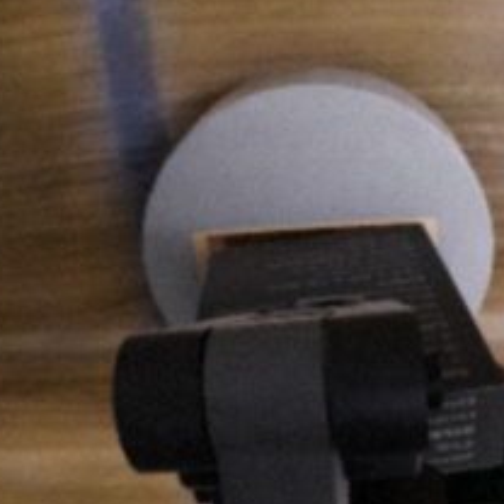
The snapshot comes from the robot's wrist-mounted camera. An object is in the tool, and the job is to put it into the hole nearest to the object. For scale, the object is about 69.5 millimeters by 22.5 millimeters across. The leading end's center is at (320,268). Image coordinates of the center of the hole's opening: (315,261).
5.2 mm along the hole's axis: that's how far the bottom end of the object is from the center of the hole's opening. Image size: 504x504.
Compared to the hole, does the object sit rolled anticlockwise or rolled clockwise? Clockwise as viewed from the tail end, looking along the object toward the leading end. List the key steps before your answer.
Across its leading end, its midline runs from (215,282) to (425,255)
Matched to the hole, that would run from (214,279) to (425,258)
So it's rolled about 2° anticlockwise
Answer: Anticlockwise
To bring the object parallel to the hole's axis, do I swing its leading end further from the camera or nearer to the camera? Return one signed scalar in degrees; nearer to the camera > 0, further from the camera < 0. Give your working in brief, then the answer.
If it were straight, the object would be seen about 27° from end-on
It's seen about 25° from end-on
Its tail end leans 27 - 25 = 2° nearer to the camera, so its leading end points further from the camera
Answer: 2
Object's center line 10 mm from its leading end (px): (322,281)
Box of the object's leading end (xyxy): [209, 223, 426, 312]
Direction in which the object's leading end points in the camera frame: [-0.10, -0.54, 0.84]
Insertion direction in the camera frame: [0.00, -0.57, 0.82]
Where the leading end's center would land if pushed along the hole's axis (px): (321,261)
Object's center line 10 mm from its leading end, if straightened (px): (319,282)
